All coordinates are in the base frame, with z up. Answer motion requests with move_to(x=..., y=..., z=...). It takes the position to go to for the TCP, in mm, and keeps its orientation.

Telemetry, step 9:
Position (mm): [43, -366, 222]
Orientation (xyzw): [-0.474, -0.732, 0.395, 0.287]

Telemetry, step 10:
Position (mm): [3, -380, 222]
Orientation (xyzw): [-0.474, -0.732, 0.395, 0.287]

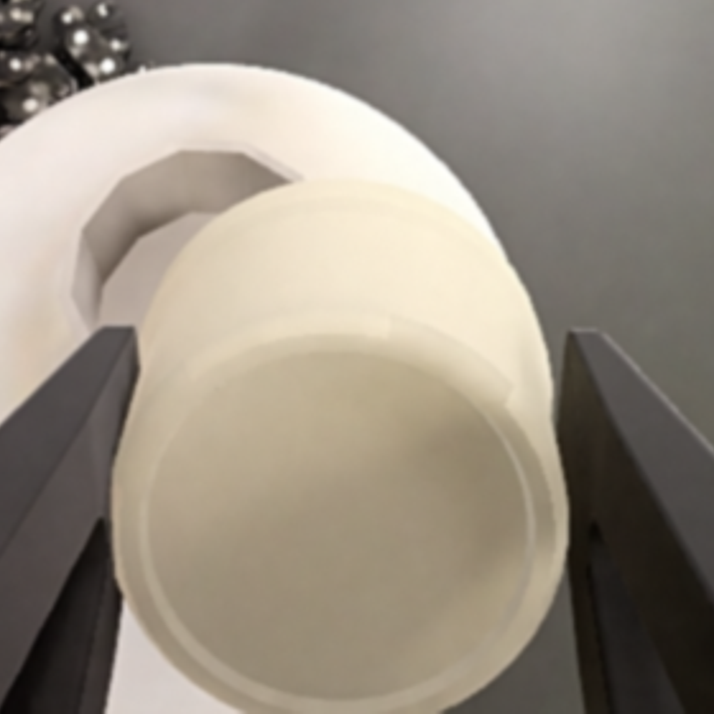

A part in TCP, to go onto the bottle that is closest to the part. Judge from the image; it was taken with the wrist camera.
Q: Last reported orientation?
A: [-0.474, -0.732, 0.395, 0.287]
